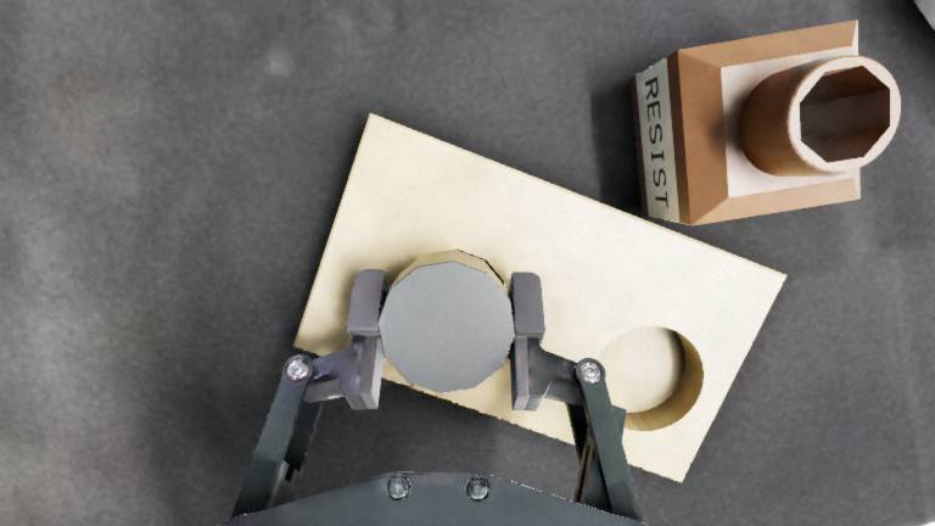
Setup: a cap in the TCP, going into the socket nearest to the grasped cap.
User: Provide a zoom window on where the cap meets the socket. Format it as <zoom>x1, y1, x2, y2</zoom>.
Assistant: <zoom>350, 140, 630, 420</zoom>
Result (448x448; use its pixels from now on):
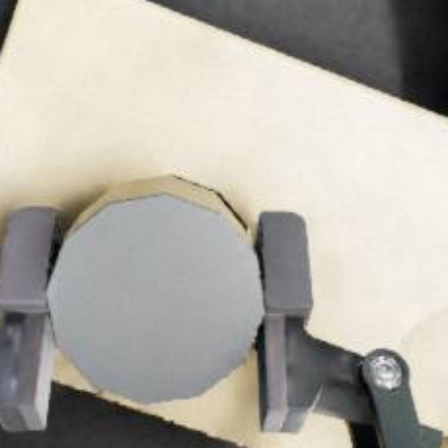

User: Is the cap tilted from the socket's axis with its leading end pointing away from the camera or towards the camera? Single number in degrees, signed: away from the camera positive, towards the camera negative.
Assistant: +1

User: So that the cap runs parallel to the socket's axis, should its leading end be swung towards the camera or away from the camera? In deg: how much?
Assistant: towards, 1 degree

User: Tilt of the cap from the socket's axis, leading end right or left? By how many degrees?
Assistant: 0 degrees

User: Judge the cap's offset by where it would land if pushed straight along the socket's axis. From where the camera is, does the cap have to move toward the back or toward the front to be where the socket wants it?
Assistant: back
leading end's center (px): (159, 267)
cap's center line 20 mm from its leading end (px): (156, 298)
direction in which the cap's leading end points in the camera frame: [-0.01, -0.16, 0.99]
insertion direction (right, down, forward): [0.00, -0.18, 0.98]
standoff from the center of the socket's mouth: 9.8 mm
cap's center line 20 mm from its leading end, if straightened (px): (154, 300)
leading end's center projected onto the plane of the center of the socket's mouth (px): (160, 254)
